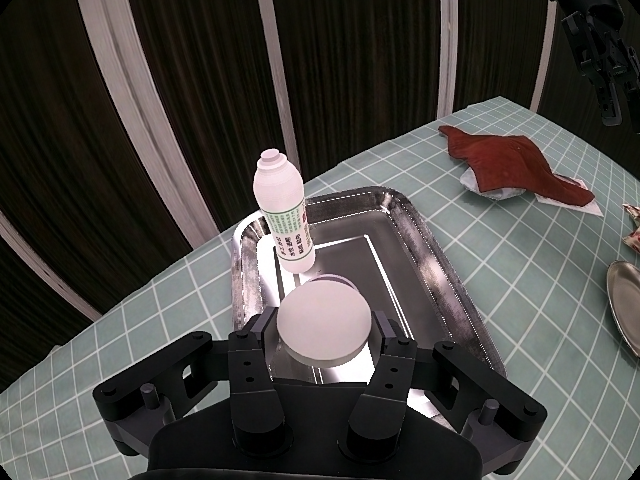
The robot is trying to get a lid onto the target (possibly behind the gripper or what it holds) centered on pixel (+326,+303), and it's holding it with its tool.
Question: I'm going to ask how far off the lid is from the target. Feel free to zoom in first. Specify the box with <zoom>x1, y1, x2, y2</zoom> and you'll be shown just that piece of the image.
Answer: <zoom>180, 240, 390, 450</zoom>
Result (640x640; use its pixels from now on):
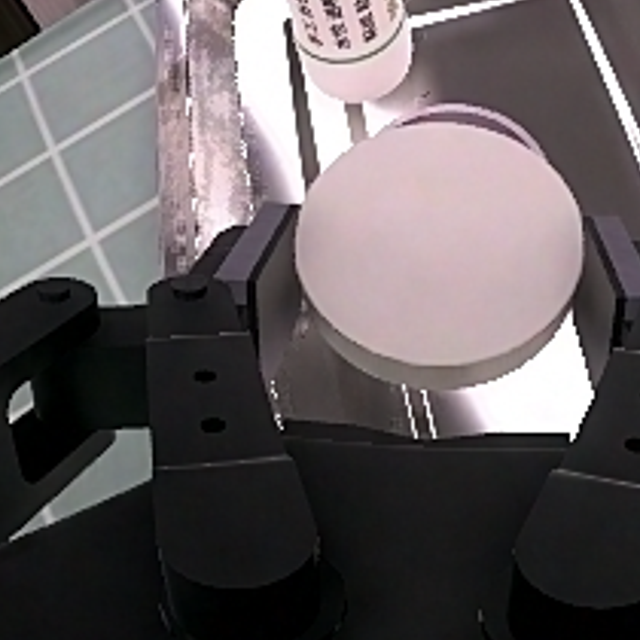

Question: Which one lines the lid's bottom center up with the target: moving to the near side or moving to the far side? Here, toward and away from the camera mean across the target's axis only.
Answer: Far side

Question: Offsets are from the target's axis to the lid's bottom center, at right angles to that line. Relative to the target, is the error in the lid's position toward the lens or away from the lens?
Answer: Toward the lens

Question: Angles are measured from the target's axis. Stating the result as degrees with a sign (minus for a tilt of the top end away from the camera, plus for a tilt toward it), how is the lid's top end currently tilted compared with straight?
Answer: -6.7°

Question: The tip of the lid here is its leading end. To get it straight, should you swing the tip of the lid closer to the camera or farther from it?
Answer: farther

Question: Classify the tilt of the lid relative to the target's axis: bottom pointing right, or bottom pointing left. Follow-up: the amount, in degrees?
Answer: 7.1 degrees left

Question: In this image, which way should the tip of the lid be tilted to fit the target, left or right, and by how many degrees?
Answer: Right, 7.1 degrees

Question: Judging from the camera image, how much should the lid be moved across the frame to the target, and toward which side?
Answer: 4.4 mm toward the right

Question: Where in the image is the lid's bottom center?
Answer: [438, 263]

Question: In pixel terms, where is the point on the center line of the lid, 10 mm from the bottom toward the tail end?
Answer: [439, 236]

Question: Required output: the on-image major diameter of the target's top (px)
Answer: 212

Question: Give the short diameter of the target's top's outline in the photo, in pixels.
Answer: 185

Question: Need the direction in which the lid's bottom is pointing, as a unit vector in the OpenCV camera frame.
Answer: [0.00, 0.75, 0.66]

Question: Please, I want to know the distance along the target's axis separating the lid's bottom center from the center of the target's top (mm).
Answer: 9.4

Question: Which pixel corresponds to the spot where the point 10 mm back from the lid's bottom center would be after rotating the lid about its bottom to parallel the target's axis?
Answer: [433, 242]

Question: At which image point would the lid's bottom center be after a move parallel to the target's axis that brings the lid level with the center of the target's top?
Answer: [443, 281]

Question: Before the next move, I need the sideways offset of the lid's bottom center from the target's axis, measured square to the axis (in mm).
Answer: 20.4

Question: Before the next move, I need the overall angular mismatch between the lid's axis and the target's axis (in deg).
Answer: 9.8
